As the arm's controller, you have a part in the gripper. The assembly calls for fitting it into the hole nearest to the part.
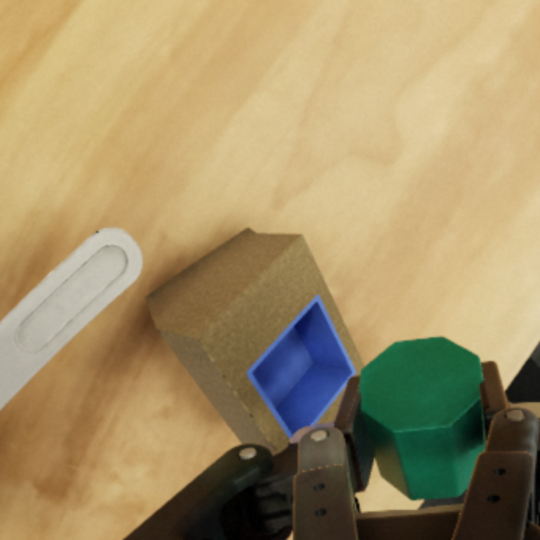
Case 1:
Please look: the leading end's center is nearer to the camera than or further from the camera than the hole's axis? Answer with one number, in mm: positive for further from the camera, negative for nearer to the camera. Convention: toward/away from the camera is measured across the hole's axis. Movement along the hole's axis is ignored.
1.2
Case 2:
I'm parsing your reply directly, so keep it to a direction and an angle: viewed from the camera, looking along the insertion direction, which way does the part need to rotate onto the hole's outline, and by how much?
counterclockwise 2.7°
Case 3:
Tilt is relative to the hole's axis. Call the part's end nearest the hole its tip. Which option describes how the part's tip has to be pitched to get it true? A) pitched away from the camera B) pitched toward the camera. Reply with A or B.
B
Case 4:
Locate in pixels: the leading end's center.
(387, 393)
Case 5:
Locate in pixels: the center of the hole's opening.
(306, 372)
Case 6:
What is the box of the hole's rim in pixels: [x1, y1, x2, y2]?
[251, 300, 352, 442]
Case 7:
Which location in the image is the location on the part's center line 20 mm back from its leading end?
(430, 421)
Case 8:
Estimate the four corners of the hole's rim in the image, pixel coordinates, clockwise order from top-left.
(317, 300), (352, 372), (297, 442), (251, 372)
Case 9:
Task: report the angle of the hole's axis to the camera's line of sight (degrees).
47.0°
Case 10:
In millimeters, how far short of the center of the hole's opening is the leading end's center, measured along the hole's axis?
37.8 mm
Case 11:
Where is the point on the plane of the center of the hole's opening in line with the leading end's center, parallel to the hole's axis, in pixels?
(308, 372)
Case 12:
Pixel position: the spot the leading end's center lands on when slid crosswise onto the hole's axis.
(385, 393)
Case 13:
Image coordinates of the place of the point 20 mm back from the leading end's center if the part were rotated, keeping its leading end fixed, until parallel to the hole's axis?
(437, 406)
